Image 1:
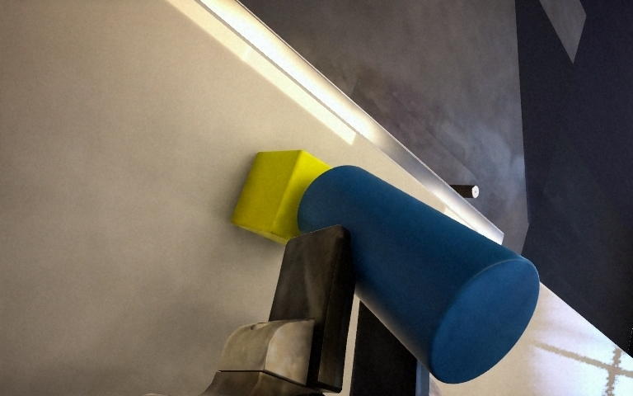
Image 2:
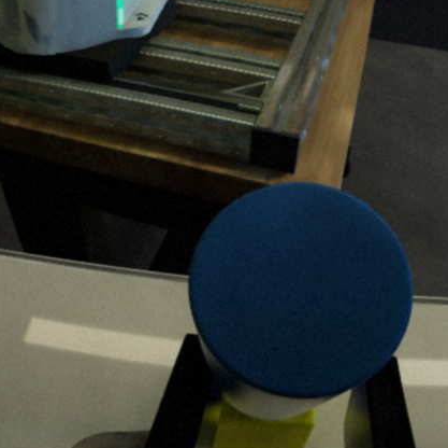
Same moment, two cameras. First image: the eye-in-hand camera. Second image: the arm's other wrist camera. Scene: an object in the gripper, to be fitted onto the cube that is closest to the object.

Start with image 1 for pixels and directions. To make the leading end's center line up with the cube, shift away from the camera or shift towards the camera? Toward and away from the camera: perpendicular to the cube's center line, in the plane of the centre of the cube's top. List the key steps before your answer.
Image 1: leading end at (338, 209), cube at (319, 206)
Image 2: leading end at (272, 357), cube at (256, 371)
Let g be the gap along the axis, d the offset away from image 1's camera, and s the offset downward in image 1
s ≈ 0.1 mm
In image 1 it looks 6.3 mm out along the axis: 0.63 g + 0.78 d = 6.3
In image 2 it looks 3.3 mm across the axis (right is positive): 0.92 d + 0.4 s = 3.3
Solving: g = 5.6 mm, d = 3.5 mm
Answer: Towards

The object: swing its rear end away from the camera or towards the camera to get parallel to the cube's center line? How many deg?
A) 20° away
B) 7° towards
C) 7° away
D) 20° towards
C

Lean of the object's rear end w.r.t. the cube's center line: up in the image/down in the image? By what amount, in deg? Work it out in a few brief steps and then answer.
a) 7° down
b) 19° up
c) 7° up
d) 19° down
Leading end at (338, 209)
50 mm back along its center line: (451, 297)
If it were straight, that would be at (485, 226)
The difference has a component of 74.0 px down in the image
At about 4.48 px/mm, that's 74.0 / 4.48 = 16.5 mm
Its rear end leans asin(16.5 / 50) = 19° that way, so its leading end points up in the image
Answer: d
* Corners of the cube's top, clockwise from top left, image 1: (301, 147), (360, 183), (335, 260), (270, 233)
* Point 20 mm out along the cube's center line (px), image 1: (362, 211)
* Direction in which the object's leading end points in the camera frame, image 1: [-0.45, -0.37, 0.81]
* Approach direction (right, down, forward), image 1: [-0.62, -0.06, 0.78]
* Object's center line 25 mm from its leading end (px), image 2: (282, 338)
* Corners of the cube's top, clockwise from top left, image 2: (202, 320), (310, 325), (317, 425), (195, 421)
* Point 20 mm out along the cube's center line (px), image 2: (263, 328)
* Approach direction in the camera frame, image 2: [-0.12, 0.75, 0.65]
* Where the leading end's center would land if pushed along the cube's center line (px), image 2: (270, 369)
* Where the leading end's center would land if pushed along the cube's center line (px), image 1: (327, 207)

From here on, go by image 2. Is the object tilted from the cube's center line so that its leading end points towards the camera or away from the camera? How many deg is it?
20° away

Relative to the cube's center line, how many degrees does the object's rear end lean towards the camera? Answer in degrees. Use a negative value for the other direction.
+20

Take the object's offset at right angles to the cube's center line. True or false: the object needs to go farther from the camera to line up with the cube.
False

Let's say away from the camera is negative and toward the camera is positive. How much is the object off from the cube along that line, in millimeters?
-1.4 mm
